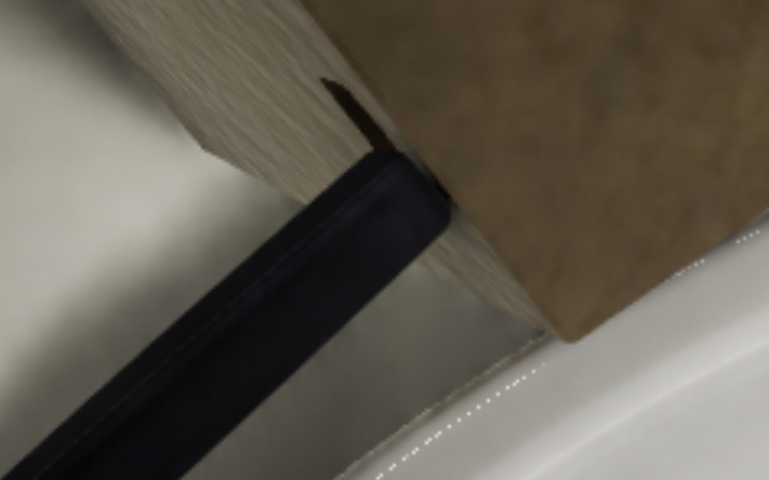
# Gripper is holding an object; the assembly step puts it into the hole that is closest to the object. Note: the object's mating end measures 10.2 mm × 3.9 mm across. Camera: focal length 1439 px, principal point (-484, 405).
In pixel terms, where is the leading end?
(424, 177)

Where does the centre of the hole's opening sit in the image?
(374, 134)

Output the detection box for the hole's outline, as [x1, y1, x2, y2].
[320, 78, 425, 189]

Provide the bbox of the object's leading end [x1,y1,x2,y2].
[383, 138, 463, 213]

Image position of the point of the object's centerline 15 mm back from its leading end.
(270, 319)

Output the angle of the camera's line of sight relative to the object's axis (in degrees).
79.2°

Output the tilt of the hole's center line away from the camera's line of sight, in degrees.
78.0°

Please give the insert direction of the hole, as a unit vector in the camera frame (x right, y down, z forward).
[0.71, -0.63, -0.30]

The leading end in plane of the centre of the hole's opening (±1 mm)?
yes

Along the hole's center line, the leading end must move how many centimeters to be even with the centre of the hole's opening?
0.04 cm

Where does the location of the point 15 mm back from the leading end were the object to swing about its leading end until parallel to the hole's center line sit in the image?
(255, 305)

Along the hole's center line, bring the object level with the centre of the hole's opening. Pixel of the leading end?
(429, 174)

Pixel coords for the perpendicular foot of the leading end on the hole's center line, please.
(370, 137)

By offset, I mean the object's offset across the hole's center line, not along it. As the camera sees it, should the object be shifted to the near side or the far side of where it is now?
the far side

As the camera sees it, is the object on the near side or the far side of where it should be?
the near side

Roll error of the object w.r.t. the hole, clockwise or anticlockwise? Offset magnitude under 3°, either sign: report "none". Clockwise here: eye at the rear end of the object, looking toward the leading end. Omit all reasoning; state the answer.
clockwise

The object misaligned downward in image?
Yes

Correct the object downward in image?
No

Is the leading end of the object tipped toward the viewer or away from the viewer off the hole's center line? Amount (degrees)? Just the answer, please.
toward, 1.2°

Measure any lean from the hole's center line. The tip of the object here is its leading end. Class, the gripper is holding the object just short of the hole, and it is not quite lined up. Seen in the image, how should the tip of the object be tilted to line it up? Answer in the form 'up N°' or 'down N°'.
down 5.9°

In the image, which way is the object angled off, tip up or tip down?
Tip up
